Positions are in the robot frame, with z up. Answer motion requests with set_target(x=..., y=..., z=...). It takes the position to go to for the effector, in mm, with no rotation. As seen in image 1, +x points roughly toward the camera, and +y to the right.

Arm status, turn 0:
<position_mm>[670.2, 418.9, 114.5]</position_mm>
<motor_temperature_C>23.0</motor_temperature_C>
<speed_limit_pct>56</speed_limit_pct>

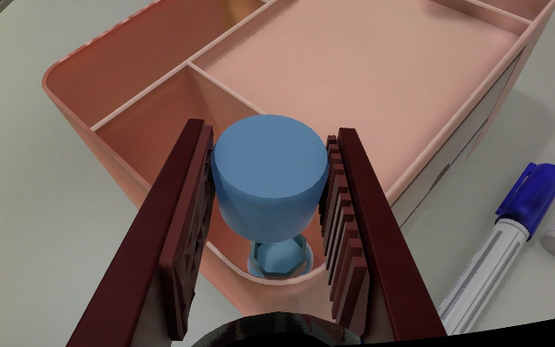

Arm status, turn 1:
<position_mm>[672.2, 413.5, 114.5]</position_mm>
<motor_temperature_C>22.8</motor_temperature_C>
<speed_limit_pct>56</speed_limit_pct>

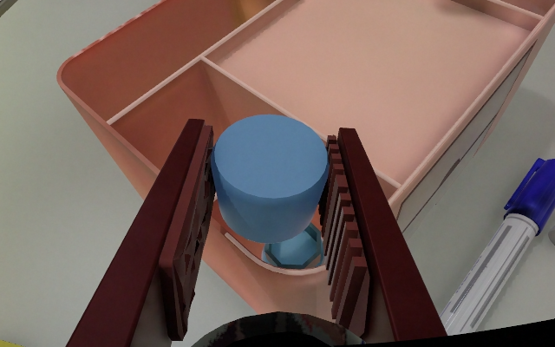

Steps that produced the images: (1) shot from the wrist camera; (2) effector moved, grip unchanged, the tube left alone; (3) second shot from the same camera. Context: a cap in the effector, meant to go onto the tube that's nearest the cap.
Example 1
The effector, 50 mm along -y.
set_target(x=672.2, y=363.5, z=114.5)
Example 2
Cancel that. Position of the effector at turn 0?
[670.2, 418.9, 114.5]
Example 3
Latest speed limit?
56%
